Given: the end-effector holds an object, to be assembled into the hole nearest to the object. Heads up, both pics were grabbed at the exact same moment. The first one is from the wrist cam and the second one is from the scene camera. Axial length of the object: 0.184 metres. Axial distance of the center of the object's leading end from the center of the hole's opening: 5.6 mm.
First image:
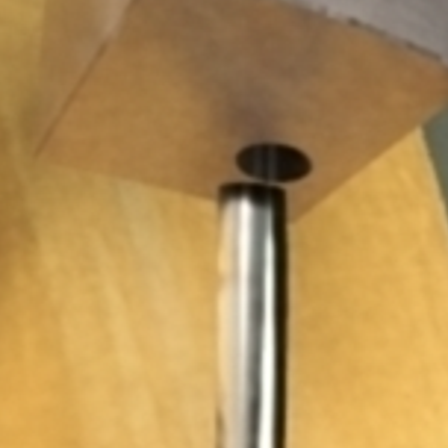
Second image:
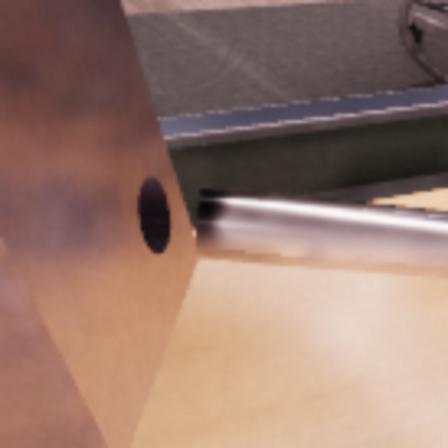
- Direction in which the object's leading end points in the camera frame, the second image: [-0.97, -0.07, -0.24]
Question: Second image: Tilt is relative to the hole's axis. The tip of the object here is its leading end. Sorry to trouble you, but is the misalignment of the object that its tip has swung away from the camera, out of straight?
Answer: No
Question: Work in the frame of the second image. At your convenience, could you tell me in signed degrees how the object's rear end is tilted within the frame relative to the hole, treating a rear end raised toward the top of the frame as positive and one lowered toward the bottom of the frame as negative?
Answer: -10.0°
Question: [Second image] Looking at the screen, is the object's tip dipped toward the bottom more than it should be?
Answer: No
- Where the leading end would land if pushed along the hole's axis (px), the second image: x=146, y=226
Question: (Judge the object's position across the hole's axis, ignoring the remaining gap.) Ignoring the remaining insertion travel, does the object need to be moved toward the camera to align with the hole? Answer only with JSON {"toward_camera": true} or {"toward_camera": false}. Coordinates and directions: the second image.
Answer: {"toward_camera": false}
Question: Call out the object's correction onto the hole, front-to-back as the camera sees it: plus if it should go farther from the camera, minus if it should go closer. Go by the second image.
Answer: +3 mm
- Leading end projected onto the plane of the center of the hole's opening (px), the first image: x=251, y=153
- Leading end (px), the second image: x=197, y=222
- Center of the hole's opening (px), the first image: x=273, y=163
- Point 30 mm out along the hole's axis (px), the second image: x=424, y=193
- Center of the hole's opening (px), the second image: x=155, y=215
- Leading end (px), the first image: x=252, y=189
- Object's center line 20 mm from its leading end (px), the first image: x=250, y=346
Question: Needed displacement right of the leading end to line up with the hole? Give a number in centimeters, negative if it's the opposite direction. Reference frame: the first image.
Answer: 0.3
